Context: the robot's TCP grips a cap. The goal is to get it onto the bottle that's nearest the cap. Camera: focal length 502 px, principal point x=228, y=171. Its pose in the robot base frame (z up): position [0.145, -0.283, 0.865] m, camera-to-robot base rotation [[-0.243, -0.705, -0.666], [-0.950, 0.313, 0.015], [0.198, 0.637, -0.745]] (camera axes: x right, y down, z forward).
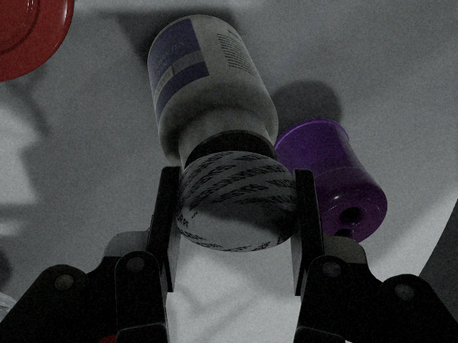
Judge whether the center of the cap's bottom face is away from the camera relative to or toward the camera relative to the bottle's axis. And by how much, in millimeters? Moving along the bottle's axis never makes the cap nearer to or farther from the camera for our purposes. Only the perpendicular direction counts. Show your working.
Leading end at x=237, y=184, bottle at x=231, y=168
Gap along the axis ≈ 8.3 mm
Pushed straight on, it lands at x=232, y=169
Its miss has a component of 0.7 px away from the camera
Scale that way ≈ 2.12 px/mm
Offset = 0.7 / 2.12 = 0.3 mm
Answer: away, 0.3 mm
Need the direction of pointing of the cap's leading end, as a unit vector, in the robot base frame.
[0.19, -0.28, -0.94]
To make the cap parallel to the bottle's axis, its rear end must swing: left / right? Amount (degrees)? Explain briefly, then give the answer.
Leading end at x=237, y=184
10 mm back along its center line: x=236, y=209
If it were straight, that would be at x=243, y=204
The difference has a component of 8.6 px left
At about 3.06 px/mm, that's 8.6 / 3.06 = 2.8 mm
Its rear end leans asin(2.8 / 10) = 16° that way, so its leading end points right
Answer: right, 16 deg
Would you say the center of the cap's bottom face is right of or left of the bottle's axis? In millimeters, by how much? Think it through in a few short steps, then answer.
Leading end at x=237, y=184, bottle at x=231, y=168
Gap along the axis ≈ 8.3 mm
Pushed straight on, it lands at x=232, y=169
Its miss has a component of 0.6 px right
Scale that way ≈ 2.84 px/mm
Offset = 0.6 / 2.84 = 0.2 mm
Answer: right, 0.2 mm
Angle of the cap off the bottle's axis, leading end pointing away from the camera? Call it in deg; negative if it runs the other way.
-12
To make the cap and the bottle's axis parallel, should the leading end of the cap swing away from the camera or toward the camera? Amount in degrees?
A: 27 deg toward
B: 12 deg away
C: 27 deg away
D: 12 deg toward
B
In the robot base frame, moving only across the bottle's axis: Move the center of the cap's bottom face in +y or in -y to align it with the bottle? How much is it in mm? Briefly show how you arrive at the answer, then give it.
Move right ≈ -0.2 mm, along [-0.01, -1.00, 0.00]
Move away from the camera ≈ -0.3 mm, along [-1.00, 0.01, 0.00]
y: -0.2 × -1.0 + -0.3 × 0.01 = 0.2 mm
Answer: +y, 0.2 mm
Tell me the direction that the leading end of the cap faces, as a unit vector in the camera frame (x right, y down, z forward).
[0.04, -0.82, 0.57]
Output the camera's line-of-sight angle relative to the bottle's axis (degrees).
42 deg
